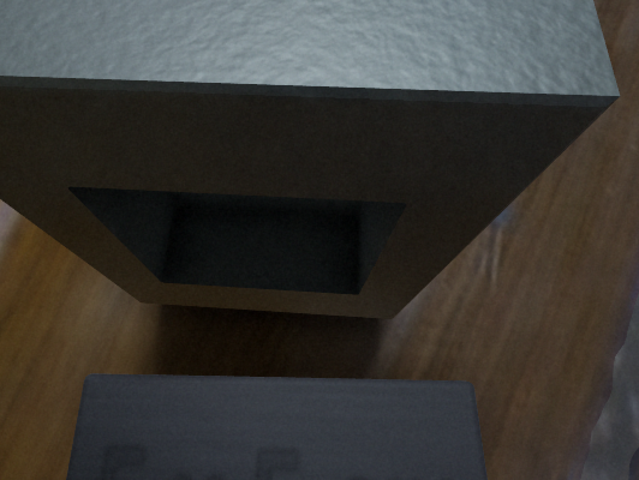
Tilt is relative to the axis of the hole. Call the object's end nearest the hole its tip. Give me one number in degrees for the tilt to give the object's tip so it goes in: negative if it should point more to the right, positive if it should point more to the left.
-3°
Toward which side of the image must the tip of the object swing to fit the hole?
Right
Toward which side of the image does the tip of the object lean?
Left
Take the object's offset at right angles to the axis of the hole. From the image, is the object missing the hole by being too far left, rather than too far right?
No
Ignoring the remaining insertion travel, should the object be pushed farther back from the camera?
Yes.
